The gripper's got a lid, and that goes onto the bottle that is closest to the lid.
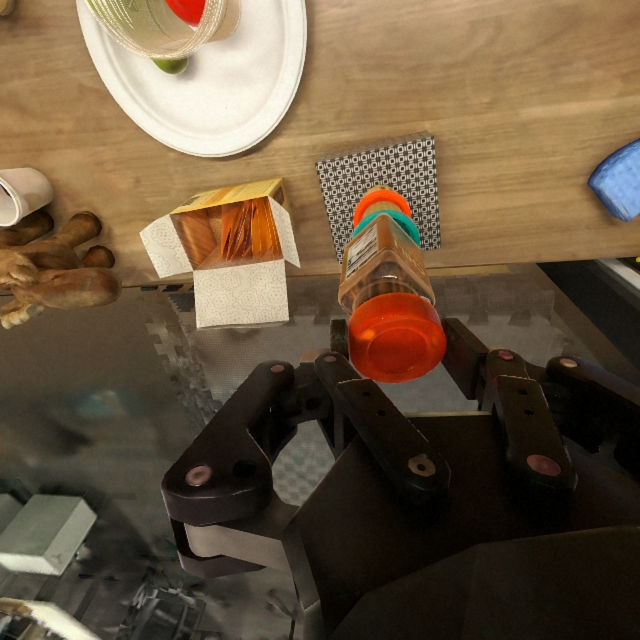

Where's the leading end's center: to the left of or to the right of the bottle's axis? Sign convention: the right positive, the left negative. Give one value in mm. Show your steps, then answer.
Leading end at [392, 329], bottle at [387, 324]
Gap along the axis ≈ 12.2 mm
Pushed straight on, it lands at [390, 316]
Its miss has a component of 3.9 px to the right
Scale that way ≈ 1.98 px/mm
Offset = 3.9 / 1.98 = 2.0 mm
Answer: 2.0
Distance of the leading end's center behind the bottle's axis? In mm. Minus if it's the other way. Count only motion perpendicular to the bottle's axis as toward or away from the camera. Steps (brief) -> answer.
Leading end at [392, 329], bottle at [387, 324]
Gap along the axis ≈ 12.2 mm
Pushed straight on, it lands at [390, 316]
Its miss has a component of 7.7 px toward the viewer
Scale that way ≈ 1.62 px/mm
Offset = 7.7 / 1.62 = 4.8 mm
Answer: -4.8
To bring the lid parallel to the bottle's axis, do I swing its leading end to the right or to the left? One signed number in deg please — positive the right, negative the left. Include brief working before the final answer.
Leading end at [392, 329]
10 mm back along its center line: [395, 344]
If it were straight, that would be at [393, 342]
The difference has a component of 1.9 px to the right
At about 2.22 px/mm, that's 1.9 / 2.22 = 0.9 mm
Its tail end leans asin(0.9 / 10) = 5° that way, so its leading end points to the left
Answer: 5
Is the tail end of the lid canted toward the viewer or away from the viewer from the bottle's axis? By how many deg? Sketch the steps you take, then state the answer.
If it were straight, the lid would be seen about 35° from end-on
It's seen about 42° from end-on
Its tail end leans 42 - 35 = 7° away from the viewer, so its leading end points toward the viewer
Answer: Away, 7°
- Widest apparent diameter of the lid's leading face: 93 px
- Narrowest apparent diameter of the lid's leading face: 69 px
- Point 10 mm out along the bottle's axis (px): [388, 335]
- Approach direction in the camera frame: [0.11, -0.55, 0.83]
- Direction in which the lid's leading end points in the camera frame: [0.00, -0.64, 0.77]
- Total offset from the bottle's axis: 5.1 mm
